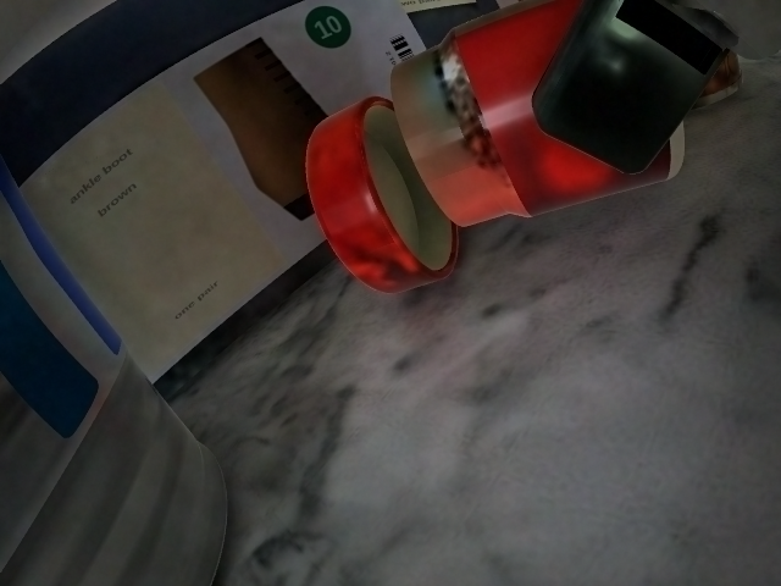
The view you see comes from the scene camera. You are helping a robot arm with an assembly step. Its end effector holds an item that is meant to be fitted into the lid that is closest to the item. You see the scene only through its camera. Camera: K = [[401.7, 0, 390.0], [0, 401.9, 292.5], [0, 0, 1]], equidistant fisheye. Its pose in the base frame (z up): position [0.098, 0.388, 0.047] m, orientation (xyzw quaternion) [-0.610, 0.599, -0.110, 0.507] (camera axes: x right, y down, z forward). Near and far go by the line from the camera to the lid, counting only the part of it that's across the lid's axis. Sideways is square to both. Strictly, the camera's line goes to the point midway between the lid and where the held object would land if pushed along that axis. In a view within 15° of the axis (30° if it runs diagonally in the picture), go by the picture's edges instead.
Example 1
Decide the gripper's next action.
Shift the item 7 mm toward the bottom of the picture and 6 mm to the near side. Then slide it straight in.
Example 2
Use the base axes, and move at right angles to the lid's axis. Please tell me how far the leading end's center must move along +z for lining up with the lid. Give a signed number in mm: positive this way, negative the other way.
-5
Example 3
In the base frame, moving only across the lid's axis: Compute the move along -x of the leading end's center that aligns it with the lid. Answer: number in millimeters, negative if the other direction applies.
8
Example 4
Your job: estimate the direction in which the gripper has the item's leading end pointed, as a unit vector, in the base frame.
[0.01, 1.00, 0.01]
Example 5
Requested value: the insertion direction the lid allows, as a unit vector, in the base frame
[0.00, 1.00, 0.00]
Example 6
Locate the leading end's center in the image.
(438,142)
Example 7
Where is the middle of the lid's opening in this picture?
(417,183)
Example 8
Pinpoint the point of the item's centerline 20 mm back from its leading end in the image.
(520,112)
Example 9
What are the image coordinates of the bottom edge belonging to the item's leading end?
(469,224)
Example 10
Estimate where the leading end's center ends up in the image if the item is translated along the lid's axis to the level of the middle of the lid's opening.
(413,152)
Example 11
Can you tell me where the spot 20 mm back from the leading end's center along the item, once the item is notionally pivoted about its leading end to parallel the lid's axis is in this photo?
(519,111)
